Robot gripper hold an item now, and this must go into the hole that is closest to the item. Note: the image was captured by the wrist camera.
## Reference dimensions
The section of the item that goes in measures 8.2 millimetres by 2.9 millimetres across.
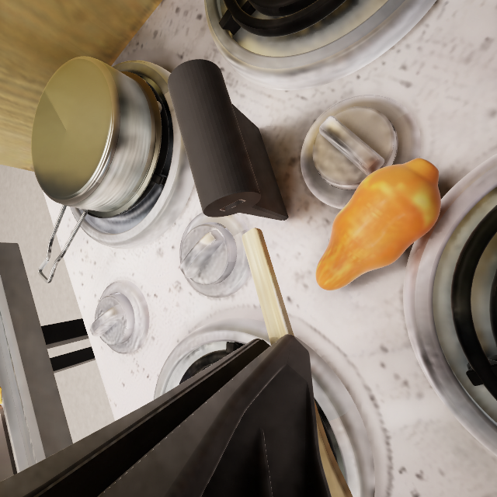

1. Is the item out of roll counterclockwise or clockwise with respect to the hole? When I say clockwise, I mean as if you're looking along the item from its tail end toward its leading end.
Counterclockwise
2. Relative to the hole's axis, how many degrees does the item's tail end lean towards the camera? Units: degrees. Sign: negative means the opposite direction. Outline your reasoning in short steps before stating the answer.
If it were straight, the item would be seen about 77° from end-on
It's seen about 65° from end-on
Its tail end leans 77 - 65 = 12° towards the camera, so its leading end points away from the camera
Final answer: 12
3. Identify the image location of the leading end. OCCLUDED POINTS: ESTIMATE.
[250, 231]
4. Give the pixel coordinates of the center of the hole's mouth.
[232, 205]
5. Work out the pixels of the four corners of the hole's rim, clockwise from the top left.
[219, 209], [239, 199], [245, 201], [225, 210]
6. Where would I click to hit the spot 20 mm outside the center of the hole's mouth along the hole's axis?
[247, 255]
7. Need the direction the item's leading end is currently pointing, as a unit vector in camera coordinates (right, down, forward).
[-0.25, -0.89, 0.38]
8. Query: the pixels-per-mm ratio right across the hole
2.6
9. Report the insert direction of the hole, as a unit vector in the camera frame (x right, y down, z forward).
[-0.28, -0.94, 0.18]
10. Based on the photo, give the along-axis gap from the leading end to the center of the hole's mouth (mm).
11.9 mm
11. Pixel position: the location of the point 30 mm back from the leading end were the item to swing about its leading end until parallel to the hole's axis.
[274, 310]
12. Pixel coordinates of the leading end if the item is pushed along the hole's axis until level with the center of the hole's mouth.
[241, 202]
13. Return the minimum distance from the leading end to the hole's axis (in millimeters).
3.6 mm
